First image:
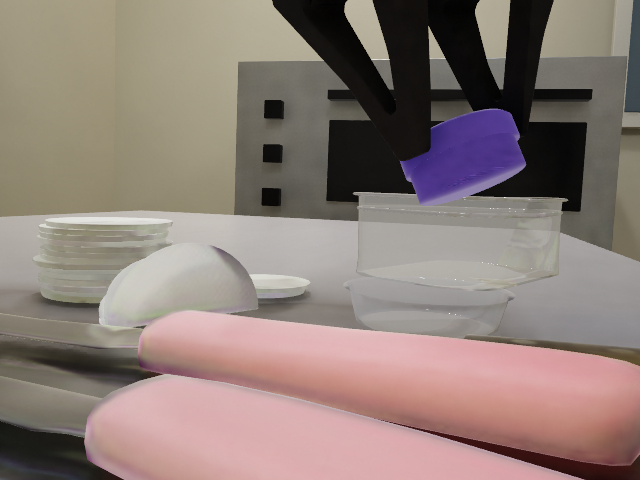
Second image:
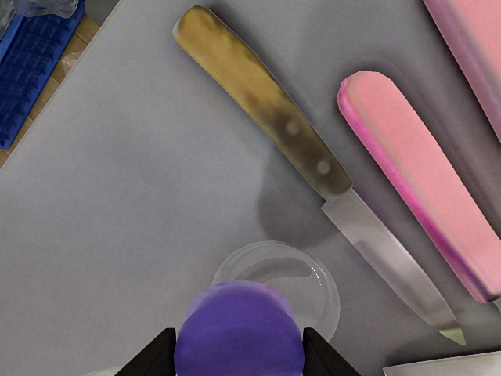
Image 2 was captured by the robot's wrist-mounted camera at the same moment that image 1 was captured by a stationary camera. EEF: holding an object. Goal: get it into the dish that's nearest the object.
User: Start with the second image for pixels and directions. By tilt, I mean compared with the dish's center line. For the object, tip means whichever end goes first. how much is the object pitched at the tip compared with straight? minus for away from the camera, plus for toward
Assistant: +20°
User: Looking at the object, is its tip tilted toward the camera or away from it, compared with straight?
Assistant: toward
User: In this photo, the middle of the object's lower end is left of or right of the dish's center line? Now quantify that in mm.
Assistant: left, 10.6 mm
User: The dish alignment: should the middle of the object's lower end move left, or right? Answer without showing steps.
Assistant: right
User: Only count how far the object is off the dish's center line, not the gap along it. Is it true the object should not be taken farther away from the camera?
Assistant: No
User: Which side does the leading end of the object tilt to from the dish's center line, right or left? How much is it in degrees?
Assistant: left, 16°
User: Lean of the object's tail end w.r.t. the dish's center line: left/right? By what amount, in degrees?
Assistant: right, 16°
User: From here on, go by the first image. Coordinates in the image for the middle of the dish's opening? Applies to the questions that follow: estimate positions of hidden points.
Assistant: x=427, y=289
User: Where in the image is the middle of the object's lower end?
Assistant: x=472, y=184
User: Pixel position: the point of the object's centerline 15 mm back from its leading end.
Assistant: x=456, y=145
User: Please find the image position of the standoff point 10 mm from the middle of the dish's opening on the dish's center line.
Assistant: x=428, y=261
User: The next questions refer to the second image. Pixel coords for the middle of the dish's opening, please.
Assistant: x=273, y=303
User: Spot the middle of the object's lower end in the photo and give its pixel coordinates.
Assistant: x=240, y=318
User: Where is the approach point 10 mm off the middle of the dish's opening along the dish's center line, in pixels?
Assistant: x=270, y=314
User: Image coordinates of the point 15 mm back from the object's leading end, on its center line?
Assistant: x=239, y=358
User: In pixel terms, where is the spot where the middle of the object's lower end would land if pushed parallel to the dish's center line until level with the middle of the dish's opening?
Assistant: x=256, y=279
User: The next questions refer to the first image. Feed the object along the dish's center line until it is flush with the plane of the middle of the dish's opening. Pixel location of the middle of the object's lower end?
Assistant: x=465, y=293
